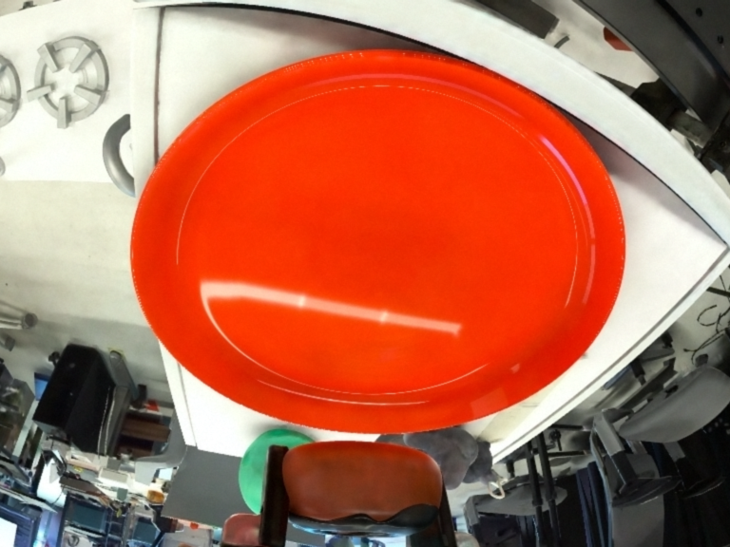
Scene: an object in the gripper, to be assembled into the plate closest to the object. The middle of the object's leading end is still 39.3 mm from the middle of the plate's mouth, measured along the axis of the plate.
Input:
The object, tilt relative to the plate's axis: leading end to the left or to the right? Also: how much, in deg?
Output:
2° right
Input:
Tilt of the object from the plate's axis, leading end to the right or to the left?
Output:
Right
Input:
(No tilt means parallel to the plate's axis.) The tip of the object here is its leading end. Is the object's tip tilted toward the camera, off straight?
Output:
Yes.
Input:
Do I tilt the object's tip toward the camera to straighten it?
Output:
No.
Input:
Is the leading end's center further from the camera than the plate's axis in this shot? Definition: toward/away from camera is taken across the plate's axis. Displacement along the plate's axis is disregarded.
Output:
Yes
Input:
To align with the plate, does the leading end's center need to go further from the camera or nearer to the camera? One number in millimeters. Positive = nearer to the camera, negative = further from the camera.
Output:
30.3
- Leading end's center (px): [359, 459]
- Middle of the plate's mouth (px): [381, 324]
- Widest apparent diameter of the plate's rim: 481 px
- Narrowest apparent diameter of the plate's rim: 371 px
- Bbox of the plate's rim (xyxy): [137, 62, 618, 432]
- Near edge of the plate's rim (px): [377, 56]
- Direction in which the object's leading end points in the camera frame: [0.08, -0.88, 0.47]
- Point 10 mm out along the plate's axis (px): [382, 346]
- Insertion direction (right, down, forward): [0.04, -0.81, 0.59]
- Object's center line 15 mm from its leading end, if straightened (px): [358, 498]
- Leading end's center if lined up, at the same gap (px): [384, 422]
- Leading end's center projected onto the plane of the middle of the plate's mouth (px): [360, 373]
